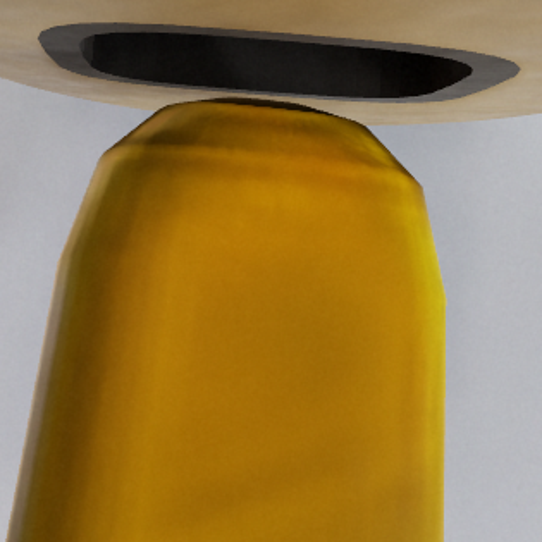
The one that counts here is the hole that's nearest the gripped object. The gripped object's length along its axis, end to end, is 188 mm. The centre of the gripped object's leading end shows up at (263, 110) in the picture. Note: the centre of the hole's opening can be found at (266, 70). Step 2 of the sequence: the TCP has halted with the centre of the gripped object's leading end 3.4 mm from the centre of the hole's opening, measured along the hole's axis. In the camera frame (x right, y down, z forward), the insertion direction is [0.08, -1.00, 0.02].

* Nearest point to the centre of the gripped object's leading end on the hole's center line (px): (263, 110)
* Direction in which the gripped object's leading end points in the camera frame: [0.12, -0.95, 0.28]
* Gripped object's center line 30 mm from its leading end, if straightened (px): (234, 473)
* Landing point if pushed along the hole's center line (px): (266, 70)

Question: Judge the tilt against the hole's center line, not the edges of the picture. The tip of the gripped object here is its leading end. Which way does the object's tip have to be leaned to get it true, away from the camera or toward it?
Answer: Toward
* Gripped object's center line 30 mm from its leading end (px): (228, 502)

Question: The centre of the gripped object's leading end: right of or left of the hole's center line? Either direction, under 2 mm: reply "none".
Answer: none

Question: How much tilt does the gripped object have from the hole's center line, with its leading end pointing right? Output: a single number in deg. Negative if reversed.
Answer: 0
